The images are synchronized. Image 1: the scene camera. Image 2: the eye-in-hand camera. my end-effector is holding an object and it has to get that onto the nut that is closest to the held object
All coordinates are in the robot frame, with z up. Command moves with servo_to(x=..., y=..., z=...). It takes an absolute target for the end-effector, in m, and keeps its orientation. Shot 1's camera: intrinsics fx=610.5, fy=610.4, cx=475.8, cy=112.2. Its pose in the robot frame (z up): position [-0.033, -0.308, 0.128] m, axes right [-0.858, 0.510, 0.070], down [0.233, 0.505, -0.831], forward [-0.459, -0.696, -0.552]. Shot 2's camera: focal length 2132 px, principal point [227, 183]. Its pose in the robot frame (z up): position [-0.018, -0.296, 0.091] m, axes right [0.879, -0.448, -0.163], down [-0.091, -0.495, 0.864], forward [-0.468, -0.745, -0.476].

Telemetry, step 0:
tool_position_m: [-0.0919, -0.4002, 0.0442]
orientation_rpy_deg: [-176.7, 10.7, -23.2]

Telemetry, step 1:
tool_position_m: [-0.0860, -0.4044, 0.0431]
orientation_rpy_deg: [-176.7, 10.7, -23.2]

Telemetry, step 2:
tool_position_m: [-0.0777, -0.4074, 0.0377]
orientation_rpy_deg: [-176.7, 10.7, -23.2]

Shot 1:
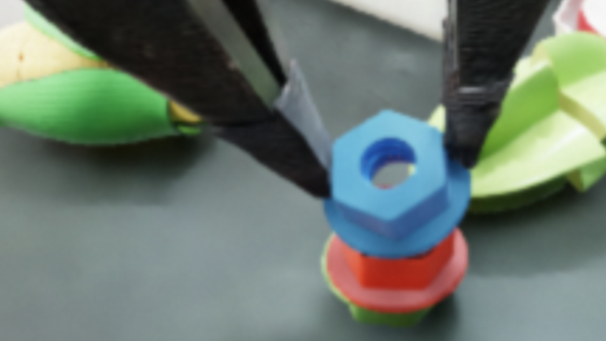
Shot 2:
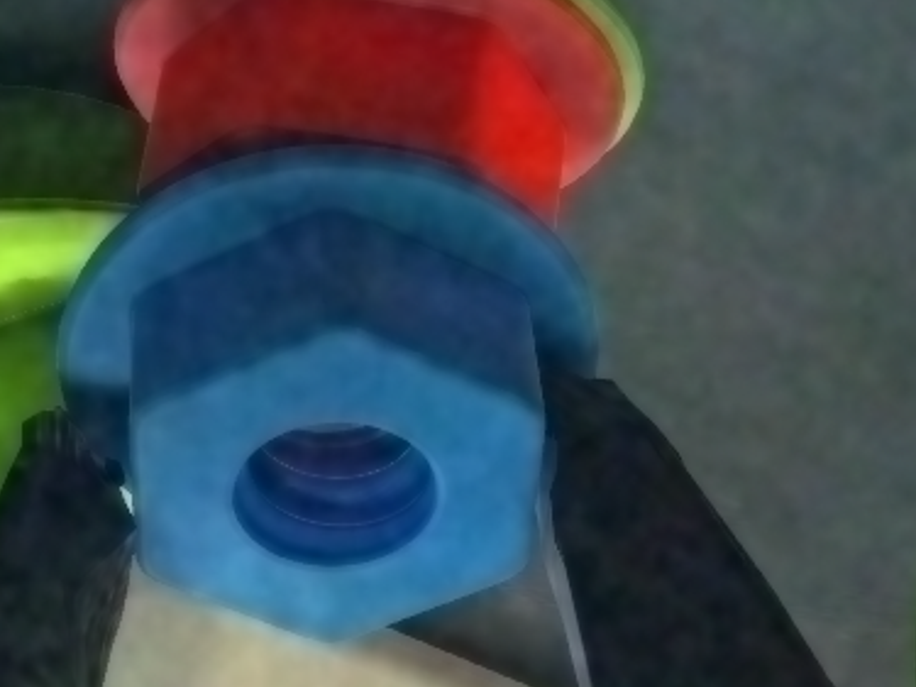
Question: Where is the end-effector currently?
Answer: [-0.0777, -0.4074, 0.0377]
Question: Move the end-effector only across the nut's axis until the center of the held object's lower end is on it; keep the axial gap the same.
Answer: servo_to(x=-0.0767, y=-0.4050, z=0.0377)
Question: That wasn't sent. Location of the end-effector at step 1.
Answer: [-0.0860, -0.4044, 0.0431]
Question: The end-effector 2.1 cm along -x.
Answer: servo_to(x=-0.0987, y=-0.4074, z=0.0377)
